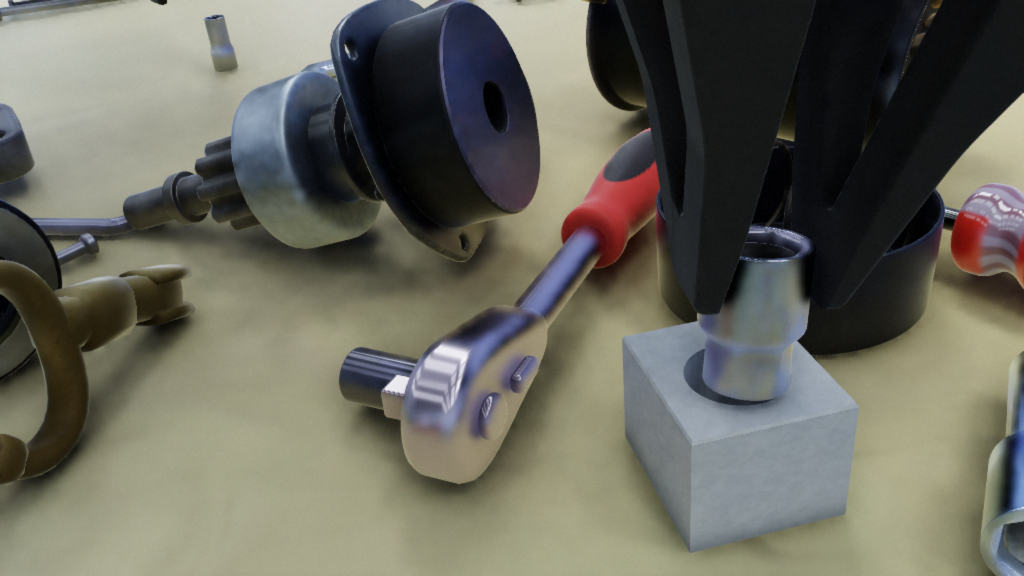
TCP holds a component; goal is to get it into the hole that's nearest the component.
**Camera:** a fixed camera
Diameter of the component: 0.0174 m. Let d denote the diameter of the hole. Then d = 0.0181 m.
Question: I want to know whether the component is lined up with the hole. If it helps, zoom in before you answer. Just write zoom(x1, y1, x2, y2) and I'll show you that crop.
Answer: zoom(580, 200, 900, 520)
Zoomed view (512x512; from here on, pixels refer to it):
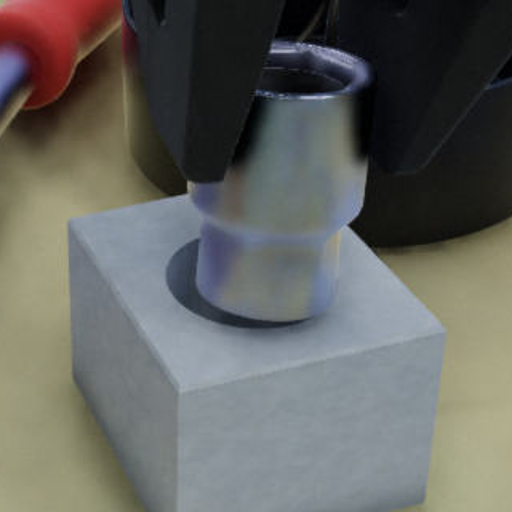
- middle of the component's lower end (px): (265, 289)
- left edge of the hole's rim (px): (165, 271)
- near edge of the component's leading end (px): (264, 321)
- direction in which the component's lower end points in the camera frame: [0.01, 0.93, 0.37]
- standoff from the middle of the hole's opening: 1.4 mm
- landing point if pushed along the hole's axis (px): (264, 299)
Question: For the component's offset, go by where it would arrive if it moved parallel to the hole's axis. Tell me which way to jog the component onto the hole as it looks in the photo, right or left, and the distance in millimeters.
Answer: Left, 1.5 millimeters
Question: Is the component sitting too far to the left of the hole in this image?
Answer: No
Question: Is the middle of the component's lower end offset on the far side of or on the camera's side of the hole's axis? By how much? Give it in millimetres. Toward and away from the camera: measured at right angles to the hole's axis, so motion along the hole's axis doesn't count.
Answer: camera's side, 3.9 mm
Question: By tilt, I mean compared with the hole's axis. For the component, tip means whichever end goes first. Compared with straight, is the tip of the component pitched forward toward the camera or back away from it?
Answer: The tip is pitched forward toward the camera.
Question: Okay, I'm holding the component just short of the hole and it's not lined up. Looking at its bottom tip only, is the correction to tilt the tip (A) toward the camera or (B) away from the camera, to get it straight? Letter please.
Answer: B
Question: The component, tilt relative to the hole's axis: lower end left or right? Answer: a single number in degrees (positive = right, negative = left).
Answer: -2.1
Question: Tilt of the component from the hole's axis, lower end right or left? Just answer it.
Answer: left
